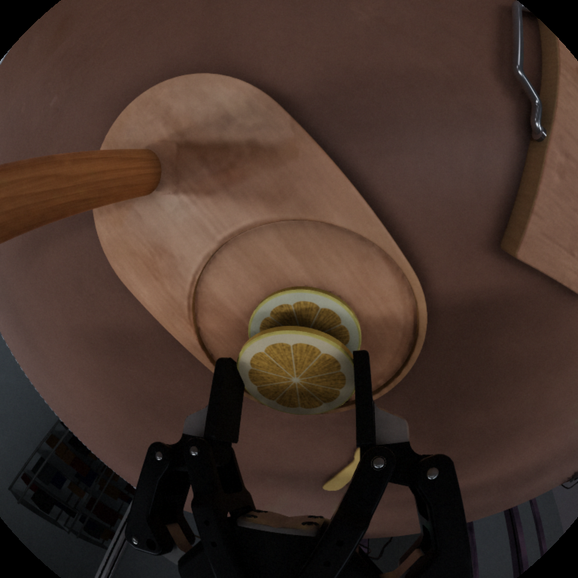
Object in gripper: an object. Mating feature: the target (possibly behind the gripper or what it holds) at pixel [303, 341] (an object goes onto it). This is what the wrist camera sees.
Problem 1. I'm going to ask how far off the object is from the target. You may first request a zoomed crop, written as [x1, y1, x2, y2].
[230, 180, 440, 390]
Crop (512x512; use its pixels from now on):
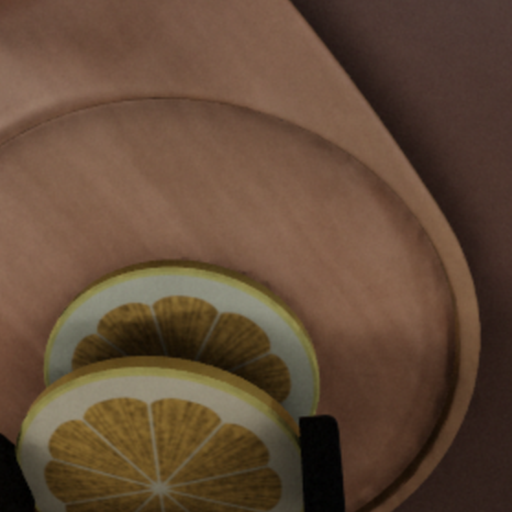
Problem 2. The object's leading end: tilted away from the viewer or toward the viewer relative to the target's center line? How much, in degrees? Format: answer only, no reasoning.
0°
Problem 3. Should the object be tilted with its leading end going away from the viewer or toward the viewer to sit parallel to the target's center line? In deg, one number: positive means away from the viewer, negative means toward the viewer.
0
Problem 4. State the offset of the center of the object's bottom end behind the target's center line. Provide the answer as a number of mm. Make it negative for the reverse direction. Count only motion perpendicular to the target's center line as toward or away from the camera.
8.9
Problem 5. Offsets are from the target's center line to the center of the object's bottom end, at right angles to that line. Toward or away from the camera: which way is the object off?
Away from the camera
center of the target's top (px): (178, 394)
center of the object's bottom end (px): (163, 473)
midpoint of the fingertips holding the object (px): (152, 427)
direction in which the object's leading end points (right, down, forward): [0.16, -0.46, 0.88]
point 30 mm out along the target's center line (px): (157, 502)
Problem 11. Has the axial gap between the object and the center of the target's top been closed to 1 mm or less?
no
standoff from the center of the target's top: 14.6 mm
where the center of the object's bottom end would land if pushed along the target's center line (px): (172, 425)
